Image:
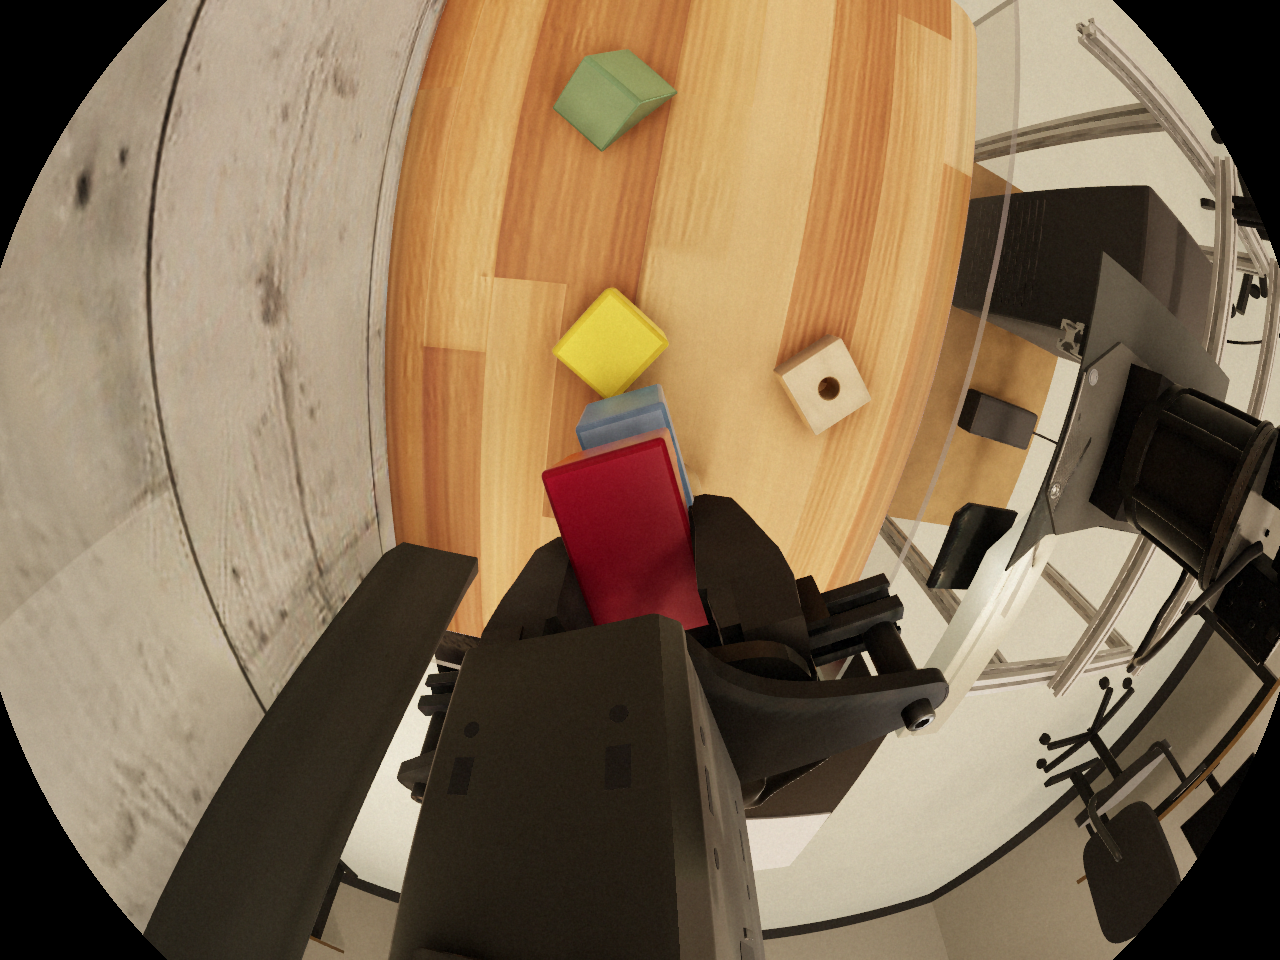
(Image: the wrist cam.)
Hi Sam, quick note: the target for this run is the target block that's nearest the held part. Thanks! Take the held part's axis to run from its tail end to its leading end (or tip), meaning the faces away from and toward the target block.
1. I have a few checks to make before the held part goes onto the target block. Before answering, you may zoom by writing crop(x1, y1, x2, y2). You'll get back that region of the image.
crop(470, 310, 870, 710)
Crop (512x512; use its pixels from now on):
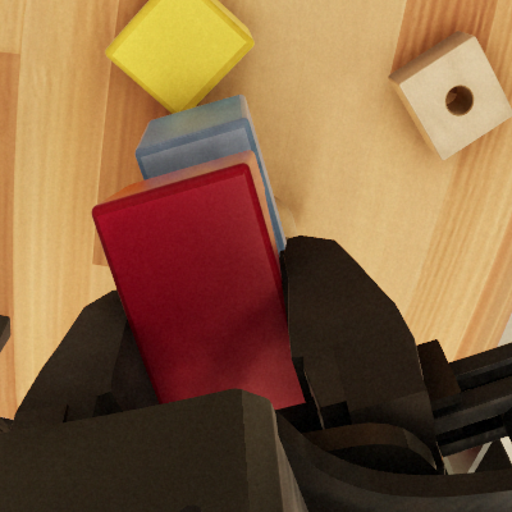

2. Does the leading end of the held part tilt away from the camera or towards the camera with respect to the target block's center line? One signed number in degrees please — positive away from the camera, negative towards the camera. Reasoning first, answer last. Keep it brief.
Leading end at (227, 293)
20 mm back along its center line: (220, 327)
If it were straight, that would be at (228, 346)
The difference has a component of 17.4 px towards the camera
At about 4.1 px/mm, that's 17.4 / 4.1 = 4.2 mm
Its tail end leans asin(4.2 / 20) = 12° that way, so its leading end points away from the camera
Answer: 12

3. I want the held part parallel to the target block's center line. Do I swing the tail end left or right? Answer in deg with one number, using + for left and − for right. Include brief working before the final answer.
Leading end at (227, 293)
20 mm back along its center line: (220, 327)
If it were straight, that would be at (228, 346)
The difference has a component of 7.6 px left
At about 5.08 px/mm, that's 7.6 / 5.08 = 1.5 mm
Its tail end leans asin(1.5 / 20) = 4° that way, so its leading end points right
Answer: -4

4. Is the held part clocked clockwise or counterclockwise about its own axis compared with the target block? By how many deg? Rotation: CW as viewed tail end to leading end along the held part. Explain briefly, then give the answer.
Across its leading end, its midline runs from (167, 308) to (290, 277)
Matched to the target block, that would run from (167, 308) to (290, 278)
So it's rolled about 0°
Answer: 0 degrees

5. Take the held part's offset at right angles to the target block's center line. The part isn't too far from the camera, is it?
Yes, it is.

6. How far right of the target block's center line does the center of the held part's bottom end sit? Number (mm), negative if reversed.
0.2
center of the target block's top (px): (226, 249)
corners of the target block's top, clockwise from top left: (131, 152), (248, 118), (309, 332), (208, 356)
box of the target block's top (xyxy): [131, 118, 309, 356]
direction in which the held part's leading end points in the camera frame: [0.09, -0.21, 0.97]
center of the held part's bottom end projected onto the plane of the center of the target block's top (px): (227, 267)
